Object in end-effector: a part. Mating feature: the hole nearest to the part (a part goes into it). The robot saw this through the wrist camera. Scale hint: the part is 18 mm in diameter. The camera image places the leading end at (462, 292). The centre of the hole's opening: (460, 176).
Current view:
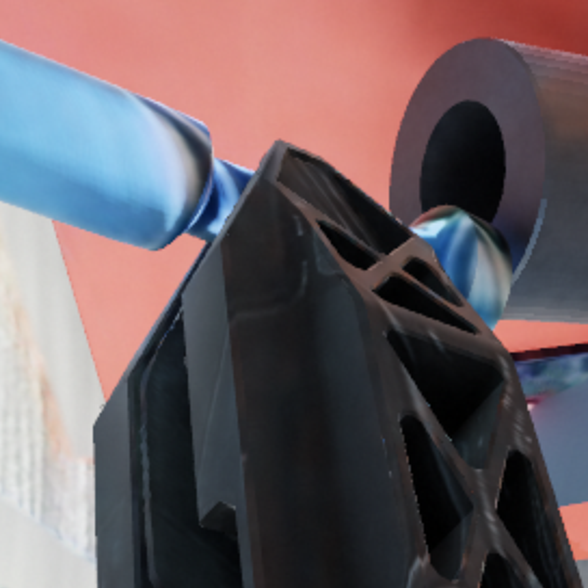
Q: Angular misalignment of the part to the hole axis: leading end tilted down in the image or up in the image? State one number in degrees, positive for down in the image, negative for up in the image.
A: 14
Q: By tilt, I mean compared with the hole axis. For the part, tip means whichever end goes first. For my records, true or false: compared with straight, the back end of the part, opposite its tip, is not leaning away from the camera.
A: True
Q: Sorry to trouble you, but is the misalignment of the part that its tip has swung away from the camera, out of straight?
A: Yes
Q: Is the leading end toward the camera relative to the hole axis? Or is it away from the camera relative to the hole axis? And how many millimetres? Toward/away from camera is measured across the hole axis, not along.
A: toward, 6.5 mm
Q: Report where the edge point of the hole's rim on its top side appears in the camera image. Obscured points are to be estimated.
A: (468, 99)
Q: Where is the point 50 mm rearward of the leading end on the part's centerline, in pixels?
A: (72, 140)
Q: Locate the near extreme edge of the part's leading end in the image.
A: (508, 300)
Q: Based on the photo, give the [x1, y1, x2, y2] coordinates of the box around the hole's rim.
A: [420, 100, 505, 252]
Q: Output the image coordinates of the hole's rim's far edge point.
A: (420, 174)
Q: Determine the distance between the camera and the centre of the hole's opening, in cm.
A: 17.2 cm
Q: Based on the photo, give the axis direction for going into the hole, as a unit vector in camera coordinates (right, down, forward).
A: [0.82, 0.10, 0.57]
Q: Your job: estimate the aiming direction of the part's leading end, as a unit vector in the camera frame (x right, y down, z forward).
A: [0.74, 0.33, 0.58]
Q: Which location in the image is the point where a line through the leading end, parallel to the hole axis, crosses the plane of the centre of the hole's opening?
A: (480, 293)
